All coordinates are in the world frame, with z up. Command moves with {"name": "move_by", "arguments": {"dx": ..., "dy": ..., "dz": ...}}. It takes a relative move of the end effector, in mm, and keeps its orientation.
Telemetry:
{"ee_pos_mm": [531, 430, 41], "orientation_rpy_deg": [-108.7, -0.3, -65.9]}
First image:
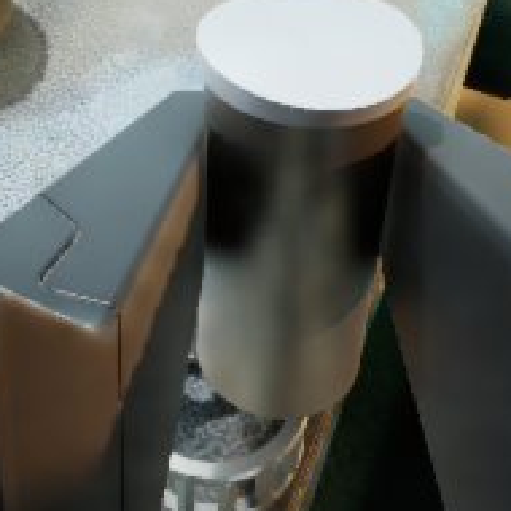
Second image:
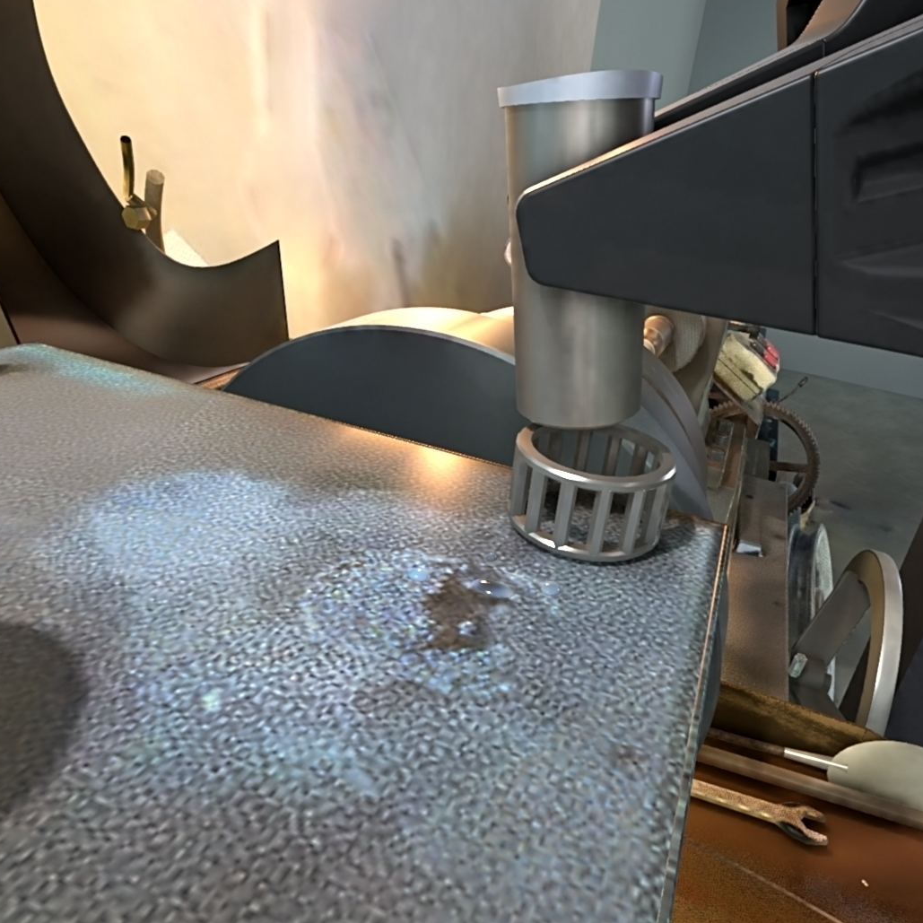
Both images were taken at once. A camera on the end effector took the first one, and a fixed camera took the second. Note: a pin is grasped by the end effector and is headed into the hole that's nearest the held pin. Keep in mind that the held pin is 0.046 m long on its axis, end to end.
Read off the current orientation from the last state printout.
[-108.7, -0.3, -65.9]
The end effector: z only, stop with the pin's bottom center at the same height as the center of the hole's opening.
{"name": "move_by", "arguments": {"dx": 0, "dy": 0, "dz": -3}}
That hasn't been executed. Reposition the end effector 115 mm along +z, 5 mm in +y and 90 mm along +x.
{"name": "move_by", "arguments": {"dx": 90, "dy": 5, "dz": 115}}
